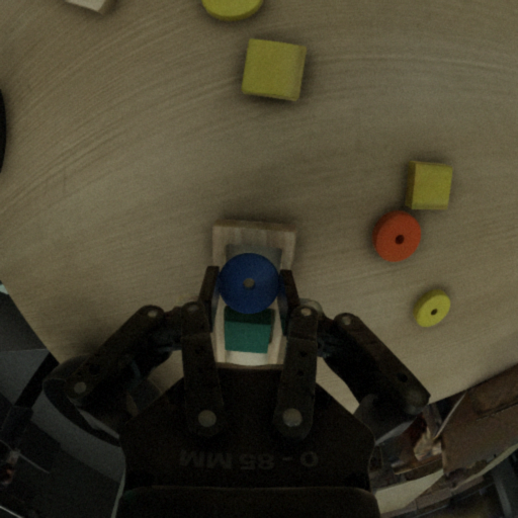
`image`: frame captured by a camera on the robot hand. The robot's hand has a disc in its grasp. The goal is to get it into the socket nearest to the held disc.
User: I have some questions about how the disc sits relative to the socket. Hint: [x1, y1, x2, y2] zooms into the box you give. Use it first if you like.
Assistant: [200, 210, 320, 330]
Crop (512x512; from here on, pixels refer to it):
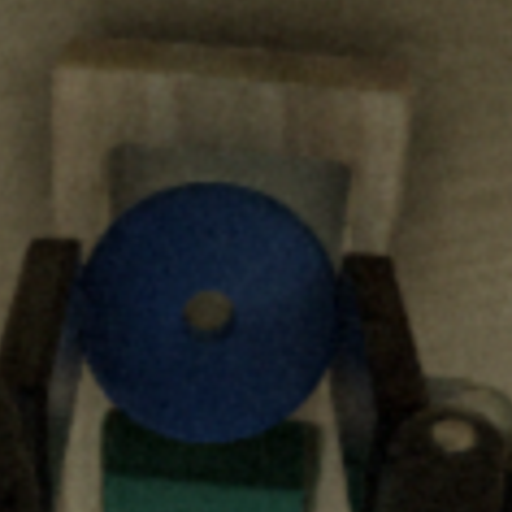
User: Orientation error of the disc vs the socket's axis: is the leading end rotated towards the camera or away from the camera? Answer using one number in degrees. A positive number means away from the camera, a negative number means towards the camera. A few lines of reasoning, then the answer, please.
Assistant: If it were straight, the disc would be seen about 34° from end-on
It's seen about 10° from end-on
Its back end leans 34 - 10 = 24° towards the camera, so its leading end points away from the camera
Answer: 24
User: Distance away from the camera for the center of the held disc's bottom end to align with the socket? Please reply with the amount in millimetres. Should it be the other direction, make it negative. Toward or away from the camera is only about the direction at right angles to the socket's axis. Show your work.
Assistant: Leading end at x=207, y=304, socket at x=223, y=262
Gap along the axis ≈ 12.6 mm
Pushed straight in, it lands at x=213, y=260
Its miss has a component of 0.8 px towards the camera
Scale that way ≈ 5.37 px/mm
Offset = 0.8 / 5.37 = 0.1 mm
Answer: 0.1
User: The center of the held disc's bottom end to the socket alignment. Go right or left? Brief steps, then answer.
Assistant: Leading end at x=207, y=304, socket at x=223, y=262
Gap along the axis ≈ 12.6 mm
Pushed straight in, it lands at x=213, y=260
Its miss has a component of 10.3 px left
Scale that way ≈ 6.31 px/mm
Offset = 10.3 / 6.31 = 1.6 mm
Answer: Right
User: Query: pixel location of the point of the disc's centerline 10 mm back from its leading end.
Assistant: x=209, y=316
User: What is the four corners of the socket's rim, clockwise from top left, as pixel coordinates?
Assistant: x=99, y=141, x=362, y=161, x=334, y=370, x=99, y=351
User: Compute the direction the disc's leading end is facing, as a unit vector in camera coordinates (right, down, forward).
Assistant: [-0.06, -0.09, 0.99]
